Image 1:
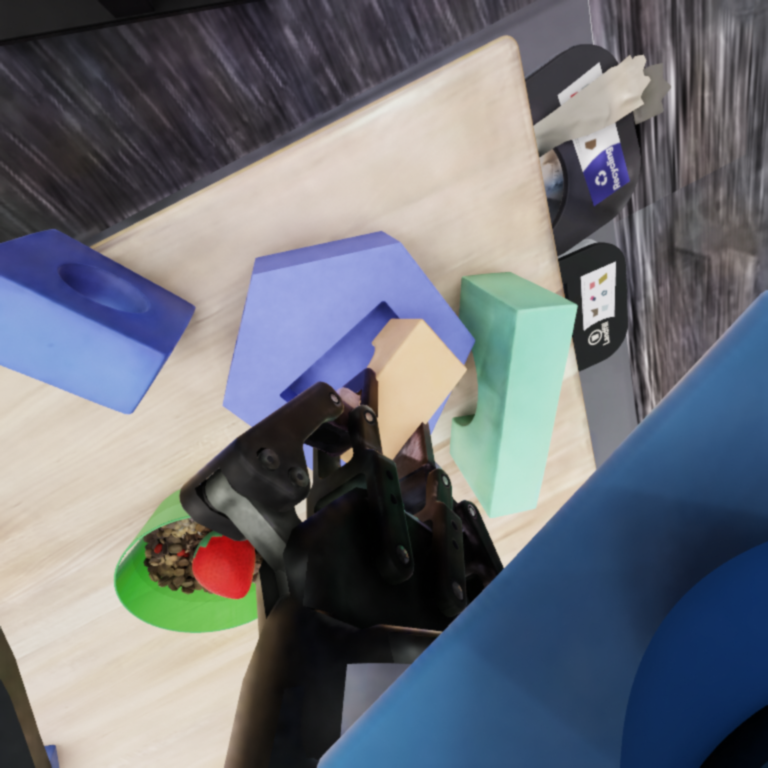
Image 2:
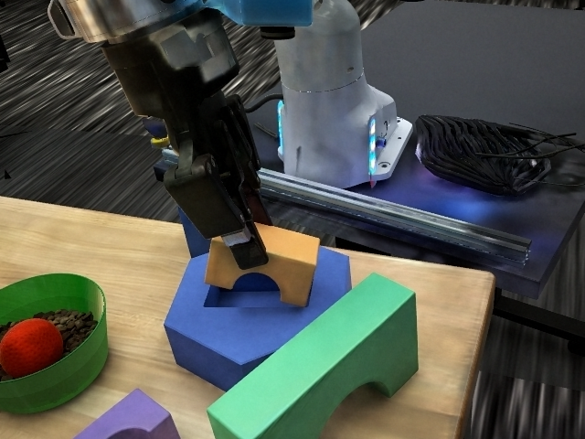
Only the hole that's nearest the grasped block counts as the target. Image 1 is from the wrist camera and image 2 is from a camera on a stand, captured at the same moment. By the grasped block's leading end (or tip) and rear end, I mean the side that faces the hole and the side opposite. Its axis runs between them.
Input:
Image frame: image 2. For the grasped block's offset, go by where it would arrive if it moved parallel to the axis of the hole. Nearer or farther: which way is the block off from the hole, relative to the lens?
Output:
Nearer
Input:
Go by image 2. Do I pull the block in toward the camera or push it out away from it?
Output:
Push it out away from the camera, 9.3 mm.
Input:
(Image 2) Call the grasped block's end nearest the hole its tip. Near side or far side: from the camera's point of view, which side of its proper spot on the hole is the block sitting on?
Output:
Near side
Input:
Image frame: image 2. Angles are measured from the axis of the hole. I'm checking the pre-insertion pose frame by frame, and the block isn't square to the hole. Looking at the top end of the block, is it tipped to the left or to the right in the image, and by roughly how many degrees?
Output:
To the right, about 21°
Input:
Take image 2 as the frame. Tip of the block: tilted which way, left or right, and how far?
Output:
21° to the left
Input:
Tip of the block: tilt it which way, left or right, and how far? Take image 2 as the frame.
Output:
21° to the right
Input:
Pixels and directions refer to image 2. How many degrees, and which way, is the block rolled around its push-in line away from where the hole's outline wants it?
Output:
2° counterclockwise.
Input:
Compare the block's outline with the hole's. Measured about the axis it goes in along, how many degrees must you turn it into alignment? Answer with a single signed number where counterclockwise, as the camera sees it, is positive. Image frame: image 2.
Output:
-2 degrees
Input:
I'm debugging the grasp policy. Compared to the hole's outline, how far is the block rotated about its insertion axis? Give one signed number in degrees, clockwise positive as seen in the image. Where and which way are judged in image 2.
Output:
-2°
